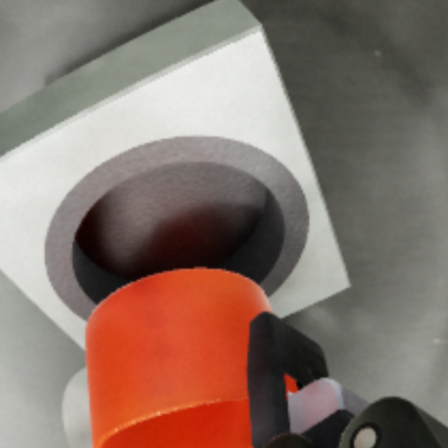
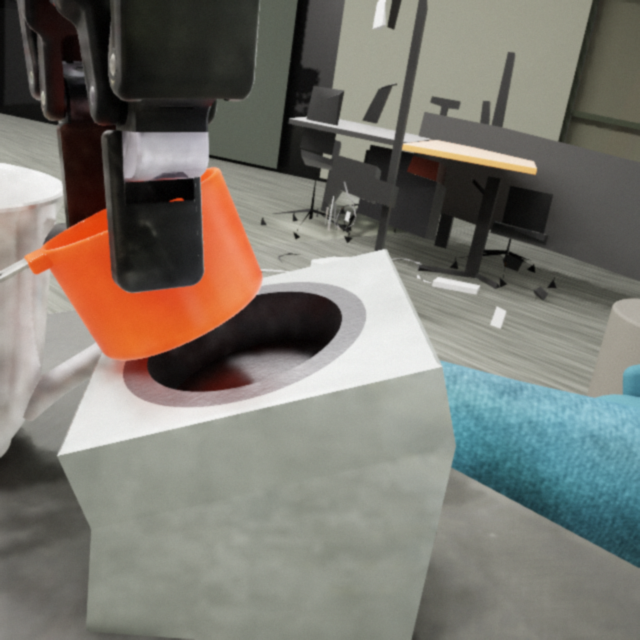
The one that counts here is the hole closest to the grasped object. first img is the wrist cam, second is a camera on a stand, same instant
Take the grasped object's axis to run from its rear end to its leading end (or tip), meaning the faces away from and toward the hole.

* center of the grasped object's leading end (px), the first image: x=176, y=317
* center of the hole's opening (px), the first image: x=181, y=253
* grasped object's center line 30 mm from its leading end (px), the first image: x=197, y=419
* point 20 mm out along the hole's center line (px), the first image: x=197, y=311
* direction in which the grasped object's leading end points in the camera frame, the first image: [-0.20, -0.79, 0.58]
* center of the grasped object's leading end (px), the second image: x=186, y=317
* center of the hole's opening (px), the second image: x=244, y=336
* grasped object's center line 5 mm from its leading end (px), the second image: x=179, y=302
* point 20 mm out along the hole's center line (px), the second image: x=225, y=271
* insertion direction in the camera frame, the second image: [0.22, 0.88, 0.43]
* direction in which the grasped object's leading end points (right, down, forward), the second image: [0.38, 0.86, 0.34]
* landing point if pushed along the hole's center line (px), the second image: x=192, y=333
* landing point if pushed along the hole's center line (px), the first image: x=172, y=302
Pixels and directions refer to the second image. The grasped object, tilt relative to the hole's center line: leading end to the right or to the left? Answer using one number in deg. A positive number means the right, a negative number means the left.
8
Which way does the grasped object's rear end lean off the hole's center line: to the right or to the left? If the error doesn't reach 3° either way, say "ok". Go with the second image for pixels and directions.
left
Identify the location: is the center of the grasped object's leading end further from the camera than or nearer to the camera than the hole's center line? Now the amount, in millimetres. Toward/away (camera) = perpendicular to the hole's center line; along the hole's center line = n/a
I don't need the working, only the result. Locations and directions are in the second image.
further, 12.7 mm
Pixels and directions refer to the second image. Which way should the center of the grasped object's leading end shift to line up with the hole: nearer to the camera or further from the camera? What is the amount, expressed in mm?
nearer, 12.7 mm
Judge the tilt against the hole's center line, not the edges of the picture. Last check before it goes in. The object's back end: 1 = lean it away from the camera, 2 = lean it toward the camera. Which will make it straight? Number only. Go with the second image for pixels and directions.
2
